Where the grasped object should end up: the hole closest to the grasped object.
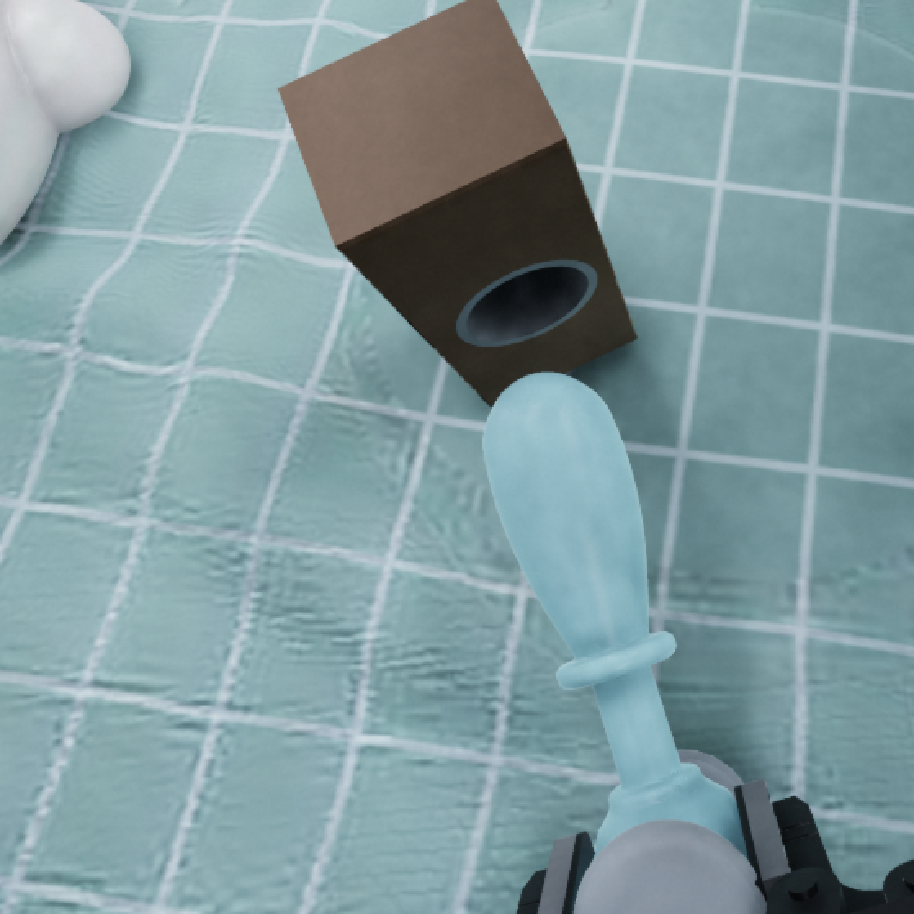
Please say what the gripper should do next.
Swing the grasped object's back end 7° to the right and 8° toward the viewer, pivoting on its leading end. Shift the grasped object 6 mm to the right and 10 mm away from the viewer. Then slide it straight in.
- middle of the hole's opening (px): (528, 305)
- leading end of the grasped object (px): (530, 376)
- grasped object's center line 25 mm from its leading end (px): (561, 478)
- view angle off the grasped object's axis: 75°
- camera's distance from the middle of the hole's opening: 22.8 cm
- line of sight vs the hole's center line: 62°
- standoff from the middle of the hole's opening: 23 mm
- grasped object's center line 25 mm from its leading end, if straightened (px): (571, 470)
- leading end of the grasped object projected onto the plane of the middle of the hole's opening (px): (497, 298)
